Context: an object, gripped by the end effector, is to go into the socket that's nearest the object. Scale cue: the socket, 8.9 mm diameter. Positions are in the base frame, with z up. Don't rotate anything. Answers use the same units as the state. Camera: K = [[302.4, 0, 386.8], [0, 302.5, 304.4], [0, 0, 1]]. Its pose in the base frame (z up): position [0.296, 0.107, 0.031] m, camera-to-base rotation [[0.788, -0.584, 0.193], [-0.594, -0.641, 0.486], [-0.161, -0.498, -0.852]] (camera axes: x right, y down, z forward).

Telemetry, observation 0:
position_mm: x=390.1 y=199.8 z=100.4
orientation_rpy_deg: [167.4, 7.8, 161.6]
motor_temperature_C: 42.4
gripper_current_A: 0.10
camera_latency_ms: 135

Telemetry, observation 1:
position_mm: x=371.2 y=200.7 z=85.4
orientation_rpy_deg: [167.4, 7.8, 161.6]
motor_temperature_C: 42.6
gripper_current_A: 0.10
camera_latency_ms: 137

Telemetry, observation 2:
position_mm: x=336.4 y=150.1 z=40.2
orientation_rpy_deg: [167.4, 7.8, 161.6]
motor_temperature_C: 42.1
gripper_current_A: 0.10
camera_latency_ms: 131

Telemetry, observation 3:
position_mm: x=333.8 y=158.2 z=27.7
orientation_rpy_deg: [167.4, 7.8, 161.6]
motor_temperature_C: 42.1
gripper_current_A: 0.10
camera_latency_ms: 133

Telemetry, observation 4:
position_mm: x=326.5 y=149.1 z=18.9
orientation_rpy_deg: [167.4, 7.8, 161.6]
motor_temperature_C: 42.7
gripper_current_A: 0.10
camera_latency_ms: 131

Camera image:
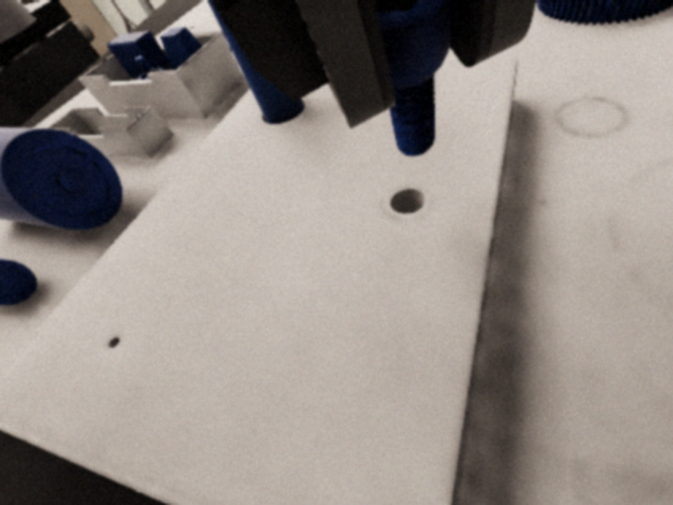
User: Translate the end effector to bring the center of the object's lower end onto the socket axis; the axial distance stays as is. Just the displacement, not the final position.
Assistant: x=-2.2 y=2.6 z=0.0
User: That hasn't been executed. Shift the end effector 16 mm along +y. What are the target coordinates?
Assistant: x=326.5 y=165.1 z=18.9
